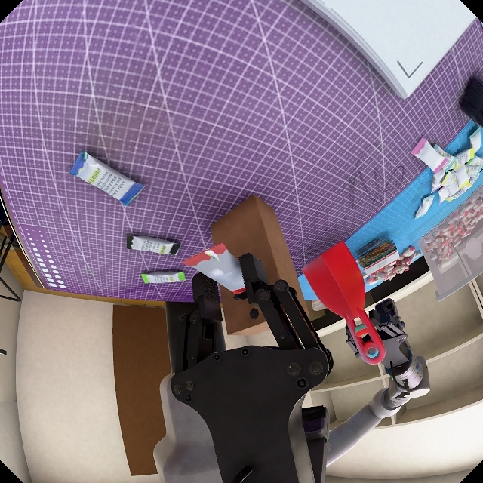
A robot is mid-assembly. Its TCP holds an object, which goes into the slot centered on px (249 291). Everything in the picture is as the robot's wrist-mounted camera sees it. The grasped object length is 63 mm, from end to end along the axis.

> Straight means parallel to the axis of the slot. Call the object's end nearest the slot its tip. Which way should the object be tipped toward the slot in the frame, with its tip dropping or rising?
rising
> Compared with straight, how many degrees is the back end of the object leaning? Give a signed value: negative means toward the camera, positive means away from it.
-8°
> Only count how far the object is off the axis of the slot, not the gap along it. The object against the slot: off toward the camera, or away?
toward the camera
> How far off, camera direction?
7.3 mm too close to the camera.
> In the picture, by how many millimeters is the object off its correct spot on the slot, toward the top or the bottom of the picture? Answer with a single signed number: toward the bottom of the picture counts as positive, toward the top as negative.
-2.2 mm
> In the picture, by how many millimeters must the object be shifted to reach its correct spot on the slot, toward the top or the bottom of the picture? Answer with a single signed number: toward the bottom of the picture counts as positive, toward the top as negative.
+2.2 mm
